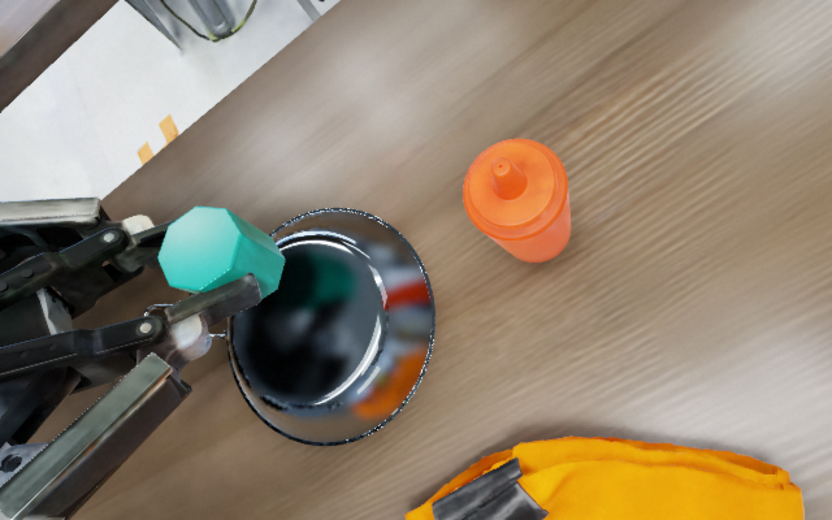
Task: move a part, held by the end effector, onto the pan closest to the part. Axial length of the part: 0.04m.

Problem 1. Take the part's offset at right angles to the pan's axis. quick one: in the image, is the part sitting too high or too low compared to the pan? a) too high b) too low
a

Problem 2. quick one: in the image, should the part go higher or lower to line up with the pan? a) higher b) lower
b

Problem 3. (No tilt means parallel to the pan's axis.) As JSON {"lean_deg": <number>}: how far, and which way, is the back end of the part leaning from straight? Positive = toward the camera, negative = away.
{"lean_deg": 6}

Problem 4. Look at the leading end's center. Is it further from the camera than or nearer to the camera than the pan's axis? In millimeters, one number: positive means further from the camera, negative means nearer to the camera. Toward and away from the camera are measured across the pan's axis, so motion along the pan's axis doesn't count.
23

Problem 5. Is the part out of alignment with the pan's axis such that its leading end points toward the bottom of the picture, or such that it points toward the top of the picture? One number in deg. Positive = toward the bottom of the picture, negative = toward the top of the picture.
7

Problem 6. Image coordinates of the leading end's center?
[249, 270]

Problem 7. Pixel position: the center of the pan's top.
[299, 320]

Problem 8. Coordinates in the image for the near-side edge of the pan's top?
[376, 333]

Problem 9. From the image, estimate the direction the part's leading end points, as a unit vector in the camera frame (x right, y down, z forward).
[0.20, 0.27, 0.94]

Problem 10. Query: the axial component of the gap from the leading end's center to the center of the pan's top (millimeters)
19 mm

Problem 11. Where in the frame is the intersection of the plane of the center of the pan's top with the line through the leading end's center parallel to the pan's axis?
[272, 275]
